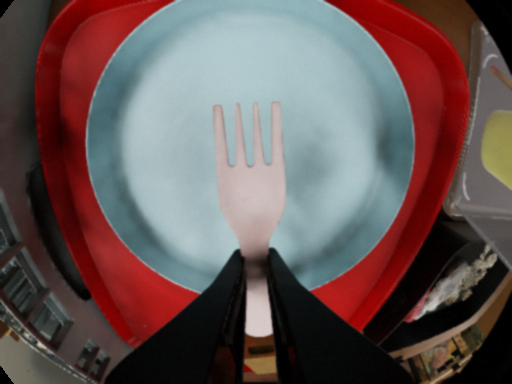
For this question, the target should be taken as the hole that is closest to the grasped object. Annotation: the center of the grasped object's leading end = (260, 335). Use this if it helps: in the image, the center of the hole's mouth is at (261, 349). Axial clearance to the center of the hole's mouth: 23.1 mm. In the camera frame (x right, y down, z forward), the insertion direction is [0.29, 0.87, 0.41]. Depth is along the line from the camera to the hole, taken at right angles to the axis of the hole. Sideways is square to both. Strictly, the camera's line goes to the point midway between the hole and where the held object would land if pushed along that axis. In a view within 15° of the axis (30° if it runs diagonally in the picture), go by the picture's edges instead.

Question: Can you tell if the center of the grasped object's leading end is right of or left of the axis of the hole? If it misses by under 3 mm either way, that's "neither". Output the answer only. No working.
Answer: Right
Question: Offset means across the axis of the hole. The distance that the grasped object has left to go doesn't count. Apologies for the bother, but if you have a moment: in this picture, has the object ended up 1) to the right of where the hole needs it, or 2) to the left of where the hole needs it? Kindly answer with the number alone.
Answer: 1
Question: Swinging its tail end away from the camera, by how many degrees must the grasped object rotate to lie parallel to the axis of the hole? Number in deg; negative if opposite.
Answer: 11
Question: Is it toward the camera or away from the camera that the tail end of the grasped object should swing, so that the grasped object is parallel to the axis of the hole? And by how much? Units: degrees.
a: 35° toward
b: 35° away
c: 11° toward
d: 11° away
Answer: d
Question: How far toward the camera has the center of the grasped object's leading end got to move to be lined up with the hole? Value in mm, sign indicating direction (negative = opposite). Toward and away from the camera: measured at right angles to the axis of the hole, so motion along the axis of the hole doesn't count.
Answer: 0.3
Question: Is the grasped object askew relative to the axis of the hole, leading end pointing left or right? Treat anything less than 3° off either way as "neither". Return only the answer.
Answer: Left
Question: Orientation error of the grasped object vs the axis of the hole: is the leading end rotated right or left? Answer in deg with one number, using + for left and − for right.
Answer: 11
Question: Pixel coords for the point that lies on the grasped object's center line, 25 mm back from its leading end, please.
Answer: (259, 322)
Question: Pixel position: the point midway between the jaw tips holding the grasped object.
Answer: (255, 259)
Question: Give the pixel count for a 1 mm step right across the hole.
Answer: 1.2
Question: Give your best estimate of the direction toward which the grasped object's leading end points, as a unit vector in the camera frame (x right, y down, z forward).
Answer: [0.04, 0.87, 0.49]
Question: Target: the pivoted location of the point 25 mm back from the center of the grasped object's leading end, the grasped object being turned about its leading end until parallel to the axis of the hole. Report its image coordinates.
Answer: (250, 320)
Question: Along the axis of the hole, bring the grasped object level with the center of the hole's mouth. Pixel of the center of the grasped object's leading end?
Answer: (267, 345)
